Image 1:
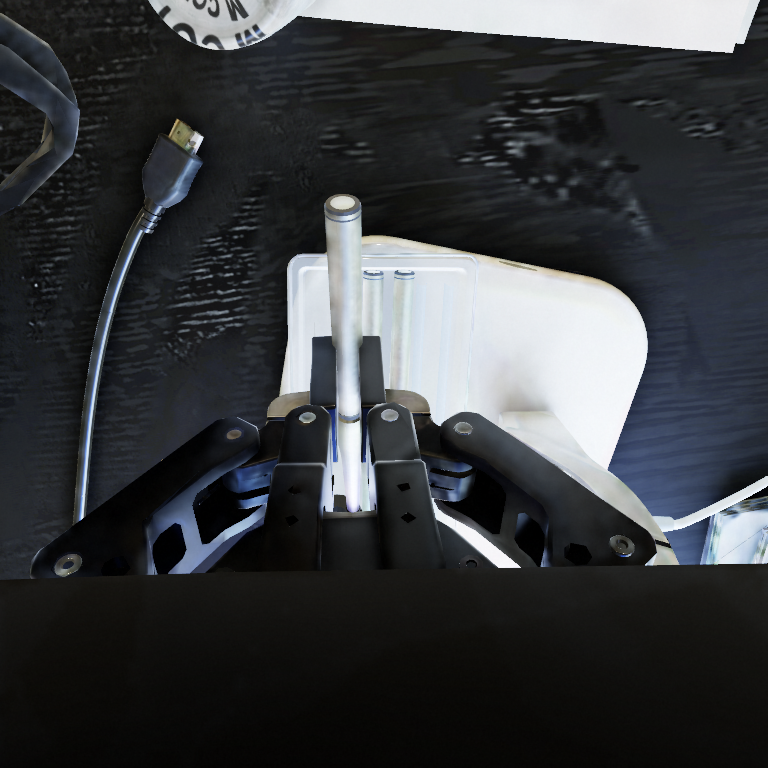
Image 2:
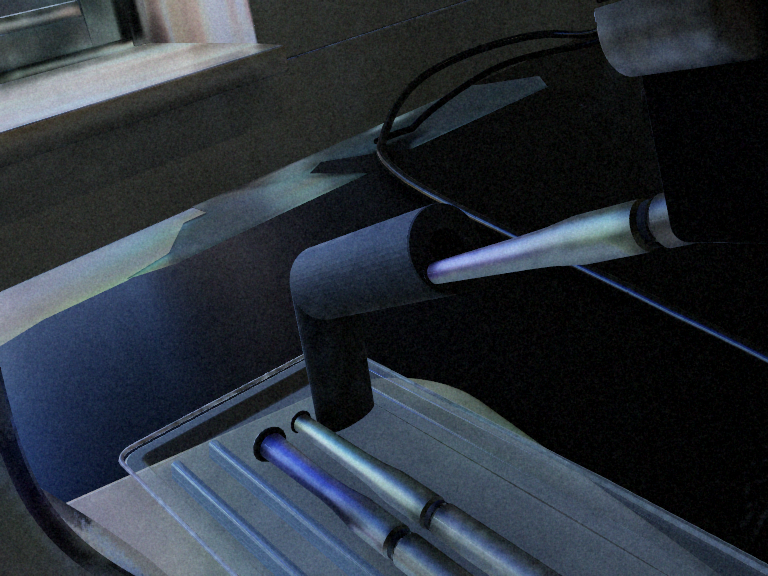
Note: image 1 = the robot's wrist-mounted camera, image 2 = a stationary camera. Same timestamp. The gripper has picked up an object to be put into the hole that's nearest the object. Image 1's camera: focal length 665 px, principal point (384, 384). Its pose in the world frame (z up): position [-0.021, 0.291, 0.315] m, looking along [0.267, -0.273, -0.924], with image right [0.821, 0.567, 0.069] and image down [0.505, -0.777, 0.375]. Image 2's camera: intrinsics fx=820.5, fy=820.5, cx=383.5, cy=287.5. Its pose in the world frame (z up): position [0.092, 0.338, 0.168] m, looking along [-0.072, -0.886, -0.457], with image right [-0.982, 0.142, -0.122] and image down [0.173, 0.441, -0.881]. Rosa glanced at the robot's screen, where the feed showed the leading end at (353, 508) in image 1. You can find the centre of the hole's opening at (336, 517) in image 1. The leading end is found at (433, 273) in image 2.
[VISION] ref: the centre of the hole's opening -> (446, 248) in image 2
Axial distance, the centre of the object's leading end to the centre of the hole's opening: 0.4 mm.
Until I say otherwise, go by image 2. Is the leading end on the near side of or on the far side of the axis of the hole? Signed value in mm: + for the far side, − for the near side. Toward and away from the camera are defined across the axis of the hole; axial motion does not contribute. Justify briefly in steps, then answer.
Image 2: leading end at (433, 273), hole at (446, 248)
Image 1: leading end at (353, 508), hole at (336, 517)
Let g be the gap along the axis, d the offset away from image 2's camera, and s the offset downward in image 2
s ≈ 4.8 mm
In image 2 it looks -4.5 mm out along the axis: 0.63 g + 0.78 d - 0.02 s = -4.5
In image 1 it looks 6.8 mm across the axis (right is positive): -0.98 d + 0.18 s = 6.8
Solving: g = 0.5 mm, d = -6.1 mm
Answer: -6.1
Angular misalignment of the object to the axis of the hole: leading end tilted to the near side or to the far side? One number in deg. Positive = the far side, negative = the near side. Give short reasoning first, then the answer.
Leading end at (433, 273)
50 mm back along its center line: (605, 234)
If it were straight, that would be at (598, 233)
The difference has a component of 6.9 px to the far side
At about 3.75 px/mm, that's 6.9 / 3.75 = 1.8 mm
Its tail end leans asin(1.8 / 50) = 2° that way, so its leading end points to the near side
Answer: -2
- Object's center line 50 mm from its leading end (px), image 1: (350, 429)
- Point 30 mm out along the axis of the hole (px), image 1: (336, 473)
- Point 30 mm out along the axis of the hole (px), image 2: (536, 224)
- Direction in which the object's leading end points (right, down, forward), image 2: [-0.58, 0.13, 0.81]
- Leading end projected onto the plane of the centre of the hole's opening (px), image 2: (432, 273)
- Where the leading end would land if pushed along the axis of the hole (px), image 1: (353, 509)
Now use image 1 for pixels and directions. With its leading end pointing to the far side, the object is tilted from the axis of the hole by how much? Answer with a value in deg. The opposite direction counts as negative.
-1
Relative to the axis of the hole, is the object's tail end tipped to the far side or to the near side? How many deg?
Far side, 1°
